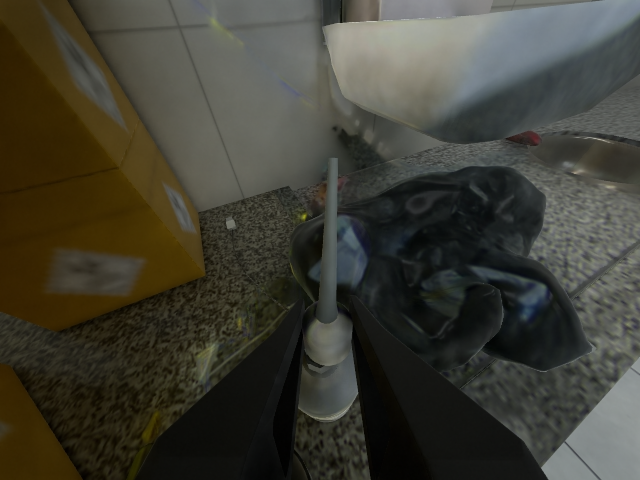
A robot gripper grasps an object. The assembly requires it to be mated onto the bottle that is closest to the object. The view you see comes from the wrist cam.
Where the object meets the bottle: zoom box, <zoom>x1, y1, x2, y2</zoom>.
<zoom>200, 260, 370, 430</zoom>
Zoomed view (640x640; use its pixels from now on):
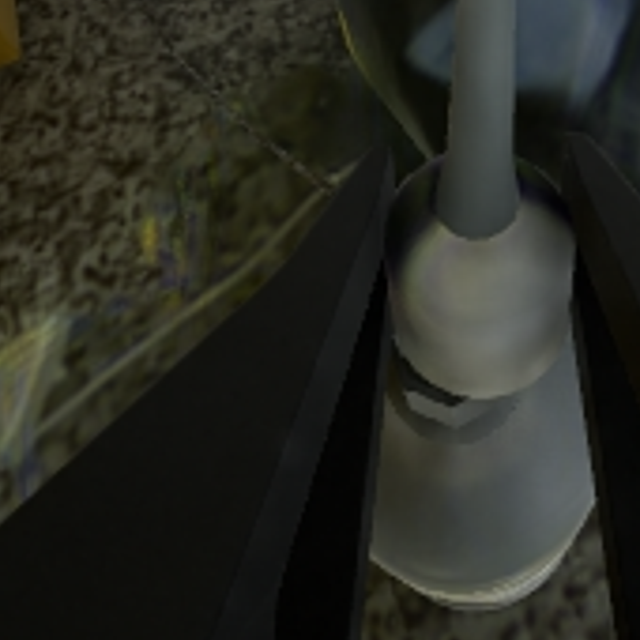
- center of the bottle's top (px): (449, 332)
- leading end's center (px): (480, 305)
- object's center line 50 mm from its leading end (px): (472, 42)
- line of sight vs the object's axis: 30°
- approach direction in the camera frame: [0.05, 0.68, 0.73]
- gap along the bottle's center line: 11 mm
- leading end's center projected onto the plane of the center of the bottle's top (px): (482, 329)
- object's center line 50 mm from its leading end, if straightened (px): (470, 135)

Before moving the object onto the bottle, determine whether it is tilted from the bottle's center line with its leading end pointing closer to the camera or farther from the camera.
closer

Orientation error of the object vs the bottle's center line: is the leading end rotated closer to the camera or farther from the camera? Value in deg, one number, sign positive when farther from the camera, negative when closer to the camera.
-13

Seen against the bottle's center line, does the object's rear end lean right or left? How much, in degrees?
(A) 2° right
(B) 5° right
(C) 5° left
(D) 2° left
A
